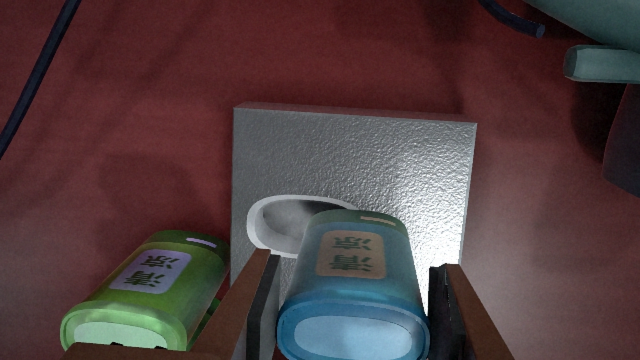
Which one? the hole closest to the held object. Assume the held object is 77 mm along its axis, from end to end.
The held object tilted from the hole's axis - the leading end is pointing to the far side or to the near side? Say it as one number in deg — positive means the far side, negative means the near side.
-1
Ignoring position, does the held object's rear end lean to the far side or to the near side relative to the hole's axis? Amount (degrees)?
far side, 1°
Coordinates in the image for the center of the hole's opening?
[306, 227]
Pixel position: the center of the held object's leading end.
[356, 236]
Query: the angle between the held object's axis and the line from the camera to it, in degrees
20°
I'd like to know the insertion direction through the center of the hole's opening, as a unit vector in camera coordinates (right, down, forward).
[0.07, -0.23, 0.97]
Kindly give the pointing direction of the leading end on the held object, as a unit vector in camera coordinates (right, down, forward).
[0.07, -0.25, 0.97]
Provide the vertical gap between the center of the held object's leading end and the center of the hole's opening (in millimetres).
1.7 mm
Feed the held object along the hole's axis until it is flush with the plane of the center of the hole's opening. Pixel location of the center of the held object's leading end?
[356, 234]
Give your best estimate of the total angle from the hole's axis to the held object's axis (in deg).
1°
